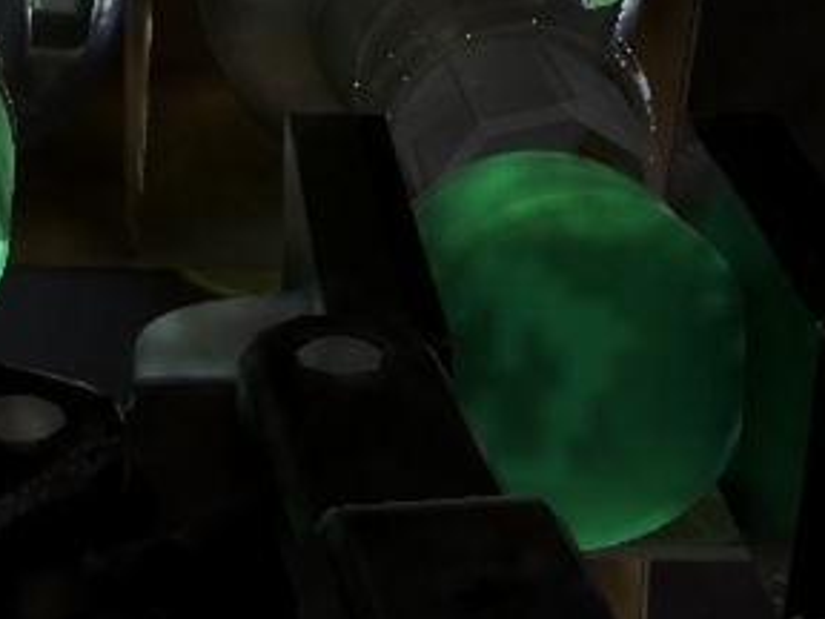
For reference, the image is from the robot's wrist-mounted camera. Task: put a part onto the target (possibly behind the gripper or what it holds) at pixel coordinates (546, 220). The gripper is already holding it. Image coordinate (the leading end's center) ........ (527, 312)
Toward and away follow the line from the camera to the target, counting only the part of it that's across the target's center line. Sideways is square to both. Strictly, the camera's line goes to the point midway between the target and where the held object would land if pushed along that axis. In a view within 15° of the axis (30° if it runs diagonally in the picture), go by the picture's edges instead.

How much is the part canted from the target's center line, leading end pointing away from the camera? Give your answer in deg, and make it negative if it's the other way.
10
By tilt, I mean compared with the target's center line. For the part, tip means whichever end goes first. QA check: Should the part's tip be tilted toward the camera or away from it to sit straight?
The tip should be tilted 10° toward the camera.
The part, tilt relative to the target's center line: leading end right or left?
left
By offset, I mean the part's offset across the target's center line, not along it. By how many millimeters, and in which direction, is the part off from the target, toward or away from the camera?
1.6 mm away from the camera
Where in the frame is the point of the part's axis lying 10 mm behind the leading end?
(555, 348)
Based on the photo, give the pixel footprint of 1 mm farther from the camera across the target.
11.3
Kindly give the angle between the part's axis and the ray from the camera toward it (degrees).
19
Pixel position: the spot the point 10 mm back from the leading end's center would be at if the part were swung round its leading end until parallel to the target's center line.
(554, 373)
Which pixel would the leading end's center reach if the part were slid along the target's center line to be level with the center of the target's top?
(504, 258)
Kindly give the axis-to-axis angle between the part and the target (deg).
11
